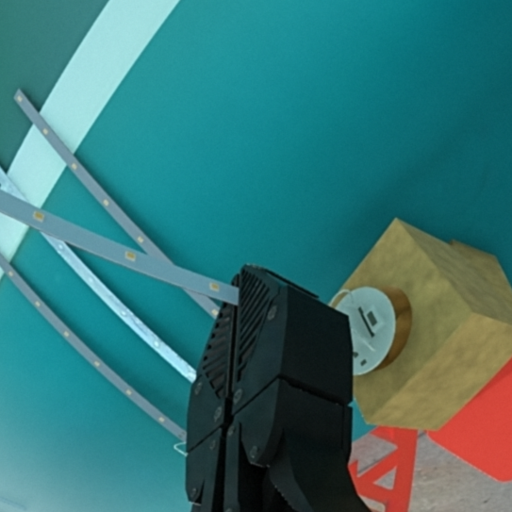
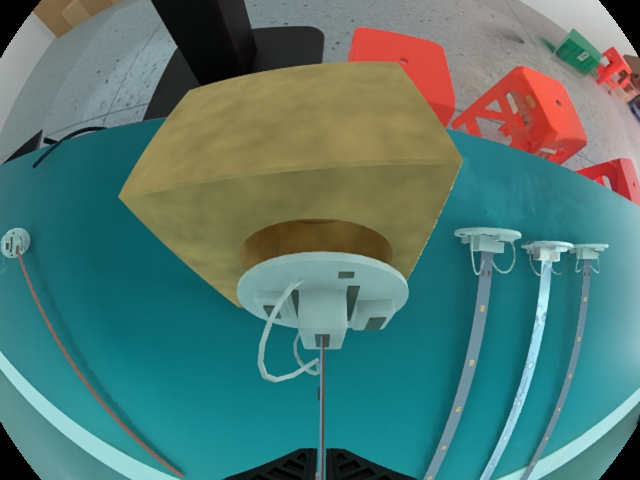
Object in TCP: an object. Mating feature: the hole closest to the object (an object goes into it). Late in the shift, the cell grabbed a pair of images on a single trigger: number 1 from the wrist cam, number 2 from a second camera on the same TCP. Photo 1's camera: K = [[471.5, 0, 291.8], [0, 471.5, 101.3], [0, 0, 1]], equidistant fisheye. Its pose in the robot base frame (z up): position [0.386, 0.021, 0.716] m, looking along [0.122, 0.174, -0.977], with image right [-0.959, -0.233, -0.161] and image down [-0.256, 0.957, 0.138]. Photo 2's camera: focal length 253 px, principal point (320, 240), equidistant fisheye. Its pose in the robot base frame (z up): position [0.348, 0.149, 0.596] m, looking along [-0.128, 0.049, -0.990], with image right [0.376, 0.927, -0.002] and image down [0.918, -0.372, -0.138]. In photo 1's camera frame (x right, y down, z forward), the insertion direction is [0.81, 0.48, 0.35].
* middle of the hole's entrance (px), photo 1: (378, 327)
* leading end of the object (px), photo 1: (361, 331)
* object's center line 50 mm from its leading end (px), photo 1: (273, 307)
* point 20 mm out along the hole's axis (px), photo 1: (346, 318)
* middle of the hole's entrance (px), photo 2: (316, 264)
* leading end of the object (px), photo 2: (322, 297)
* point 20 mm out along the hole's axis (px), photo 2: (316, 334)
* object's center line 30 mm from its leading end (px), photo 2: (321, 421)
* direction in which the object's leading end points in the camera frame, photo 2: [0.01, -0.80, 0.60]
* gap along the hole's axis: 11.4 mm
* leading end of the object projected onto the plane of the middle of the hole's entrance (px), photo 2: (321, 257)
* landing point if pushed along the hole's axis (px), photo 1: (378, 336)
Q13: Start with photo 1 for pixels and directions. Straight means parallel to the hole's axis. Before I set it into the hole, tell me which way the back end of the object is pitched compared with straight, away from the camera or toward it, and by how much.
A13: Toward the camera by 5°
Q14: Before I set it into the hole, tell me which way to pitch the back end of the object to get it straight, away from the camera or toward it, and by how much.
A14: Away from the camera by 5°
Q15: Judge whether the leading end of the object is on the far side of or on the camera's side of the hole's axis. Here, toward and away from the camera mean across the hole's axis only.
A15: camera's side
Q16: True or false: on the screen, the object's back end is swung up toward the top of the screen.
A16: False
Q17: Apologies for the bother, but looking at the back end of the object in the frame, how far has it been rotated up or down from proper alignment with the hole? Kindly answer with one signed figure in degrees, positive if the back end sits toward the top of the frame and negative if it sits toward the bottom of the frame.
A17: -2°
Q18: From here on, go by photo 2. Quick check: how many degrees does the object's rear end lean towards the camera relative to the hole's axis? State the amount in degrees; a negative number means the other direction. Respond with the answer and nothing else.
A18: 5
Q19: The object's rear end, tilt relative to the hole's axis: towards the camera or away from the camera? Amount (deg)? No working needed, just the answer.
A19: towards, 5 degrees
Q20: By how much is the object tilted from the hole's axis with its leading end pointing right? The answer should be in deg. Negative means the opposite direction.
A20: 1
